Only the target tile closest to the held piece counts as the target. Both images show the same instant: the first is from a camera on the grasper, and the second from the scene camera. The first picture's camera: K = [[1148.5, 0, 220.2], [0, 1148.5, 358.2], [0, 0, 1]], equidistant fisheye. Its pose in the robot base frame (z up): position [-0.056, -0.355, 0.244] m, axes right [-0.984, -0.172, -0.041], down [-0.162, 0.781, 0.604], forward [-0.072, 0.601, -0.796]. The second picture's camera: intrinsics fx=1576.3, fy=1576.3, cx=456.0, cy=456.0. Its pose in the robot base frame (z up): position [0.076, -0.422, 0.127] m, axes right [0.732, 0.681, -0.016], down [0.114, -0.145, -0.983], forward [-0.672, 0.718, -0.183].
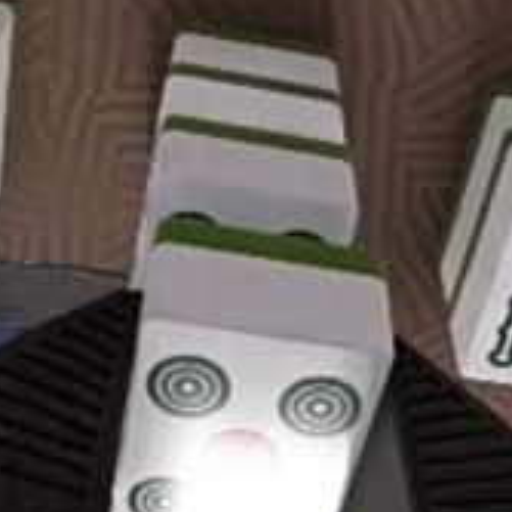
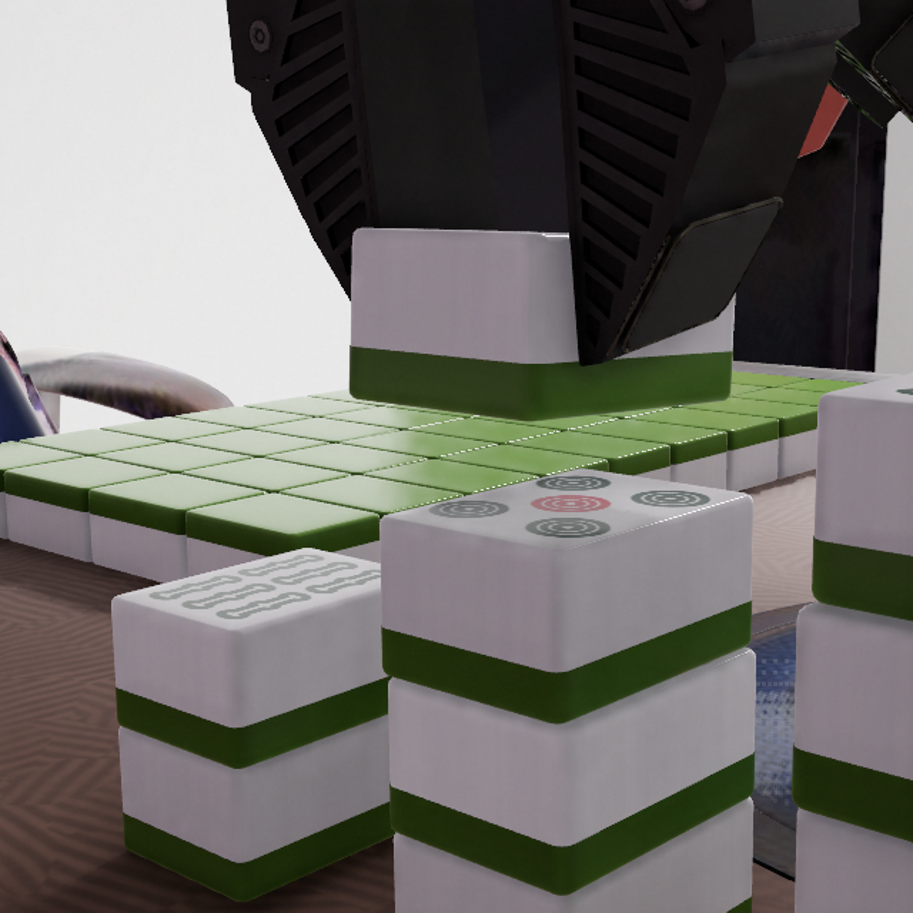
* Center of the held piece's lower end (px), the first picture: [246, 351]
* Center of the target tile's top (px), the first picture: [231, 309]
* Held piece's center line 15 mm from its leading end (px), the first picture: [242, 412]
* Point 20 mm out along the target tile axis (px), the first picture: [227, 378]
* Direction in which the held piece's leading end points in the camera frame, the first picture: [0.05, -0.65, 0.76]
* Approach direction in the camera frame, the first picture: [0.04, -0.60, 0.80]
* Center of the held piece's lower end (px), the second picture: [544, 400]
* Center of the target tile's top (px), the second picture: [570, 503]
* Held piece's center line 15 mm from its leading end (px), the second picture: [547, 300]
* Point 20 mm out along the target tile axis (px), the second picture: [570, 373]
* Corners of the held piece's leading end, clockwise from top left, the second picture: [341, 399], [555, 382], [736, 402], [529, 424]
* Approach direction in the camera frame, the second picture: [0.02, 0.98, 0.18]
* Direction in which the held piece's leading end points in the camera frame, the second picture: [-0.03, 0.99, 0.14]
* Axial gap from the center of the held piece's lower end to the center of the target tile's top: 16.0 mm
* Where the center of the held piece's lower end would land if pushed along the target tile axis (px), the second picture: [544, 504]
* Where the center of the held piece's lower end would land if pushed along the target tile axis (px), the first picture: [248, 297]

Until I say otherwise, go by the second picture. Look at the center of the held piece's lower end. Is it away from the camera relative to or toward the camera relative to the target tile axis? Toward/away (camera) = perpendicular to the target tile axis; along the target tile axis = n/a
Toward

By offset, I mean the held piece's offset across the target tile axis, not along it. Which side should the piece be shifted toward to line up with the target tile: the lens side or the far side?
the far side

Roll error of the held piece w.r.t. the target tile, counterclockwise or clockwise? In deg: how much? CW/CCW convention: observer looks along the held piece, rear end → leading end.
0°

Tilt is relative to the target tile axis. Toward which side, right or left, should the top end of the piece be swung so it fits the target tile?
left

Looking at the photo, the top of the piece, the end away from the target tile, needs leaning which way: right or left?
left

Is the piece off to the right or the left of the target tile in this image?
The left

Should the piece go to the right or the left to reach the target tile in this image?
The right

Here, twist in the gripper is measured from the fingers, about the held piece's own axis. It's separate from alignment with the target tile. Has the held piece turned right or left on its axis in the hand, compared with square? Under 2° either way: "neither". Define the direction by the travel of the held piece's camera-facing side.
neither

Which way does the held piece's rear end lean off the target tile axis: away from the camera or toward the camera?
Away

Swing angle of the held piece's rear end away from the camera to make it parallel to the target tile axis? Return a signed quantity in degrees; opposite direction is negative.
-3

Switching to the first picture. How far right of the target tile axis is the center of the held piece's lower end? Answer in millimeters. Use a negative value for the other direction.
2.9

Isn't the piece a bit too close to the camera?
Yes
